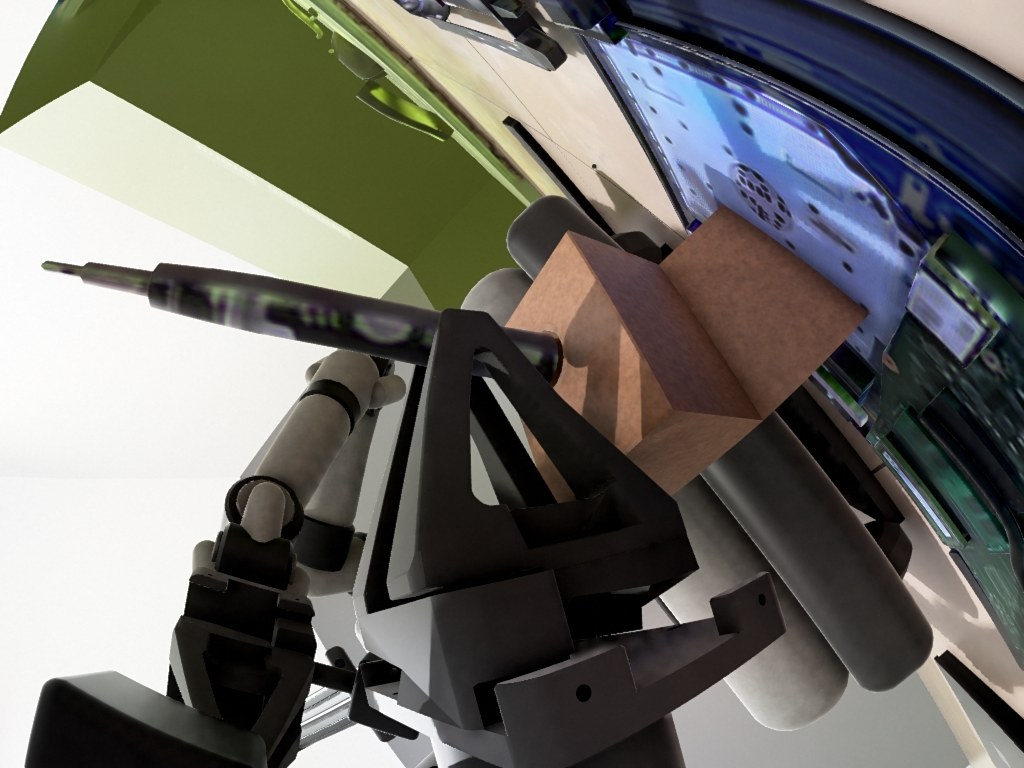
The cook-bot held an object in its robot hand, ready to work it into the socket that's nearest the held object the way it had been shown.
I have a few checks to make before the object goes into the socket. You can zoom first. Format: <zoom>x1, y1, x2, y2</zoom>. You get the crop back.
<zoom>350, 190, 660, 500</zoom>
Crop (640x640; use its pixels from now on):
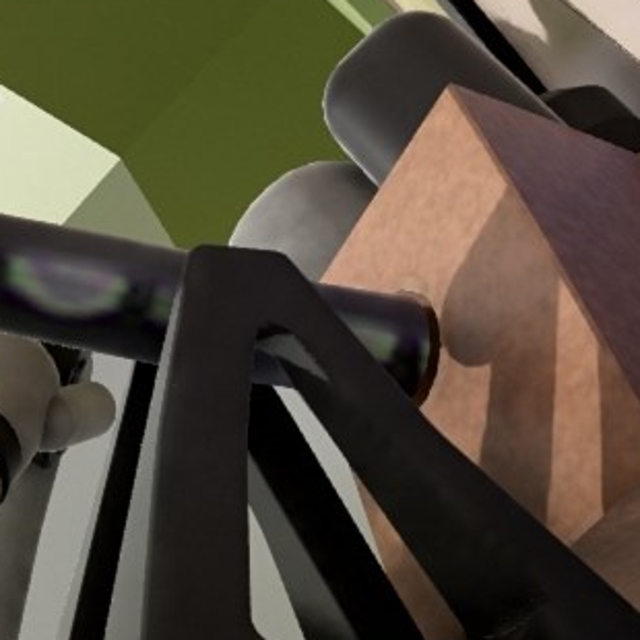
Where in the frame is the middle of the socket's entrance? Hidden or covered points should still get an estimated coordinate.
(398, 355)
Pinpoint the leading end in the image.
(404, 356)
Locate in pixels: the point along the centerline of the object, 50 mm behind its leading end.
(91, 291)
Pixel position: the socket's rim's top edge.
(409, 287)
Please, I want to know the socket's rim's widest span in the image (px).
136 px
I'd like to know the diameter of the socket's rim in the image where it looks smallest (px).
77 px
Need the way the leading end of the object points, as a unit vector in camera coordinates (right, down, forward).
[0.87, 0.16, 0.47]
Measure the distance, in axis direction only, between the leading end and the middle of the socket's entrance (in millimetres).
8.2 mm
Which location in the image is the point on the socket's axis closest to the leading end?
(358, 349)
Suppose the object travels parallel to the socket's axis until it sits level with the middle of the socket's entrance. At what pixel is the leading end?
(445, 363)
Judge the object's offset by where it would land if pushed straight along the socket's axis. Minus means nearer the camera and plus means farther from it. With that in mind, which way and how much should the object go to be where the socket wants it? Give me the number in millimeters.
+13.5 mm
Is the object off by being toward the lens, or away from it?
Toward the lens, 13.5 mm.
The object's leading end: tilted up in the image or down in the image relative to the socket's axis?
down
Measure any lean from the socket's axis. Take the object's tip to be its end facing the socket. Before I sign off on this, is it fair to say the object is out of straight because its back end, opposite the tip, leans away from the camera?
Yes
